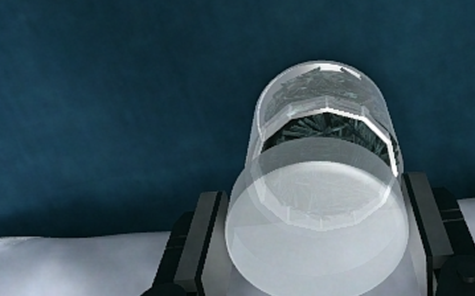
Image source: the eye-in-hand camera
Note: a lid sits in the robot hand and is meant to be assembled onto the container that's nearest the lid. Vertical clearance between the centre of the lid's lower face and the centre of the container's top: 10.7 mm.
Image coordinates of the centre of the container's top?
[324, 172]

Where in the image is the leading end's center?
[316, 210]

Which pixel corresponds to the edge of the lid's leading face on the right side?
[403, 206]

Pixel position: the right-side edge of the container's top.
[396, 169]

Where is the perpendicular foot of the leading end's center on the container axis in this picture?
[325, 193]

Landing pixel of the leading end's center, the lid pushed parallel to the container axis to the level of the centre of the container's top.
[316, 190]

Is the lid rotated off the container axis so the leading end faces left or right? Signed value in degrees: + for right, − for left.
0

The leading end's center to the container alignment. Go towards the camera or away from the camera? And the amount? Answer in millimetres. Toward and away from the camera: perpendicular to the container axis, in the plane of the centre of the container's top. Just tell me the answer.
6.6 mm towards
